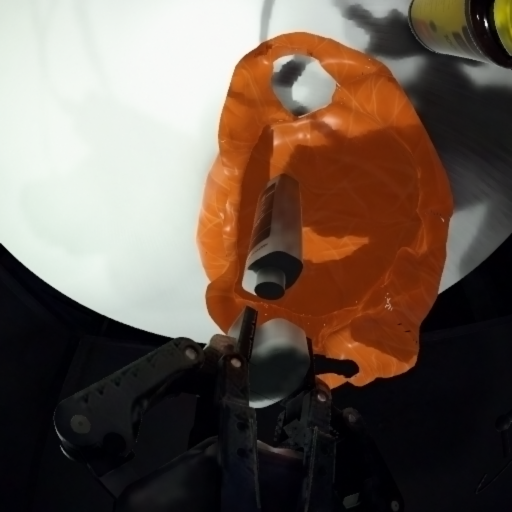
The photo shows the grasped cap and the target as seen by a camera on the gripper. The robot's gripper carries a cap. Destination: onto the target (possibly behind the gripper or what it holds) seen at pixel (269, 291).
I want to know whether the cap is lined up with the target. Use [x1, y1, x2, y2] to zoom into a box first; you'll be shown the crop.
[210, 250, 400, 440]
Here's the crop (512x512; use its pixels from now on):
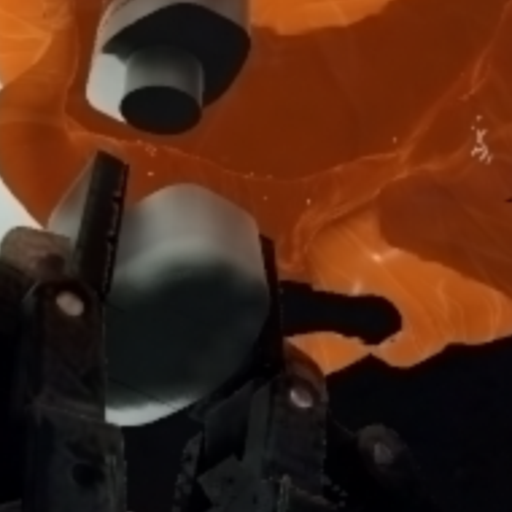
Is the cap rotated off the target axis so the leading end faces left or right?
left
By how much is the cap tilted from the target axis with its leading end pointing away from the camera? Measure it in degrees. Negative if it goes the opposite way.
26
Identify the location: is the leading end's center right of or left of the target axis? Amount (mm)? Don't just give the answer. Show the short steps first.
Leading end at [156, 277], target at [160, 112]
Gap along the axis ≈ 36.8 mm
Pushed straight on, it lands at [170, 127]
Its miss has a component of 11.3 px right
Scale that way ≈ 4.51 px/mm
Offset = 11.3 / 4.51 = 2.5 mm
So: 2.5 mm right
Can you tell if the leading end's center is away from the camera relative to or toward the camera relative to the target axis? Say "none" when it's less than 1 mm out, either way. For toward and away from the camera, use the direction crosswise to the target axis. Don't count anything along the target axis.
away
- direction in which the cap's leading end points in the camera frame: [0.05, -0.32, 0.94]
